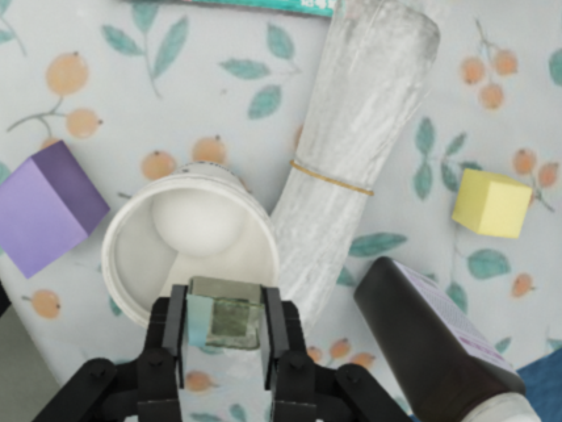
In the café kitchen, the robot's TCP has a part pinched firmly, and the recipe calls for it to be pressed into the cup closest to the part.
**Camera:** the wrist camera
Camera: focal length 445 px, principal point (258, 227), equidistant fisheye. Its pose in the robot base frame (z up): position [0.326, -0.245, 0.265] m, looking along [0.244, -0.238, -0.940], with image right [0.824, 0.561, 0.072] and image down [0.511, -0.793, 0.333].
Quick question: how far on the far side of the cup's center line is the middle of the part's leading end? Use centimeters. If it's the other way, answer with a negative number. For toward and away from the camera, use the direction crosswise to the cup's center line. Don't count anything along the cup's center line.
1.21
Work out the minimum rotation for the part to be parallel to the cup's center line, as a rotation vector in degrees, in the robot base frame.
[-9, -4, 0]
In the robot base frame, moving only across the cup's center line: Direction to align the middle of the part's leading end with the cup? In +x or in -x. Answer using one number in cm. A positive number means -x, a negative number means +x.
1.97
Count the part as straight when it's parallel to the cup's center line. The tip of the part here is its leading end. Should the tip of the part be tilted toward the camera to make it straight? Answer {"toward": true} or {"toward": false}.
{"toward": false}
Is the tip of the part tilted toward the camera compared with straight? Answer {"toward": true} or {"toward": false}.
{"toward": true}
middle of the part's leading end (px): (225, 303)
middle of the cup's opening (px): (190, 270)
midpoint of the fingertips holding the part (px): (225, 313)
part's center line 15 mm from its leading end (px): (225, 327)
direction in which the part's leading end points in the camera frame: [-0.05, -0.49, 0.87]
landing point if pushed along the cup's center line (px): (225, 298)
